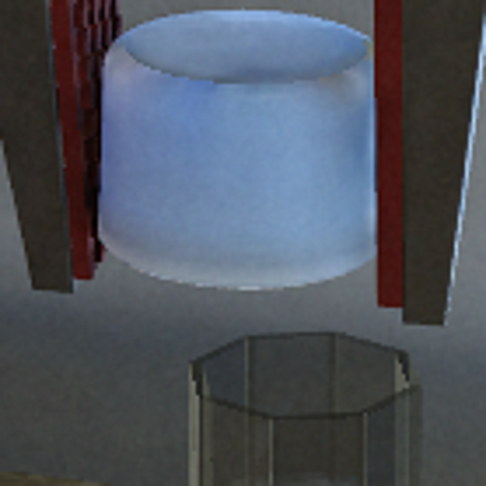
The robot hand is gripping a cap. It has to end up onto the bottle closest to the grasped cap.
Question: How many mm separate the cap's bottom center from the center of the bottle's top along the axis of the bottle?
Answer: 14.4 mm

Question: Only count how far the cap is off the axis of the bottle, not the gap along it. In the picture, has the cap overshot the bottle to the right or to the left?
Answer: It has overshot to the left.

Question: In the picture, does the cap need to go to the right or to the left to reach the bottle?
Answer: It needs to go to the right.

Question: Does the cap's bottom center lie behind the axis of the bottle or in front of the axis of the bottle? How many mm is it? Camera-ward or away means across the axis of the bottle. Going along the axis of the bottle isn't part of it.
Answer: 3.6 mm behind

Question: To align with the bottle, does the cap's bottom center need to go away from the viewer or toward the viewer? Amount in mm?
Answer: 3.6 mm toward

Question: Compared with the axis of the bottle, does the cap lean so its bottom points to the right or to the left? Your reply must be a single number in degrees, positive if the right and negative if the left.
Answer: -1

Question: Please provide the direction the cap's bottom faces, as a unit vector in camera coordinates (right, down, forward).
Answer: [-0.02, 0.95, 0.30]

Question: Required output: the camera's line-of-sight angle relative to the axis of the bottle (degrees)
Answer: 67

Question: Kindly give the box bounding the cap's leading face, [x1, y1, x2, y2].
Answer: [99, 191, 386, 293]

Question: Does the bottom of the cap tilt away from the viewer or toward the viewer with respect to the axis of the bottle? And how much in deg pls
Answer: 0°

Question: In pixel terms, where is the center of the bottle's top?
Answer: [304, 373]

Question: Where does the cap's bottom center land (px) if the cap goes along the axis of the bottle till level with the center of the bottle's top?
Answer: [241, 360]
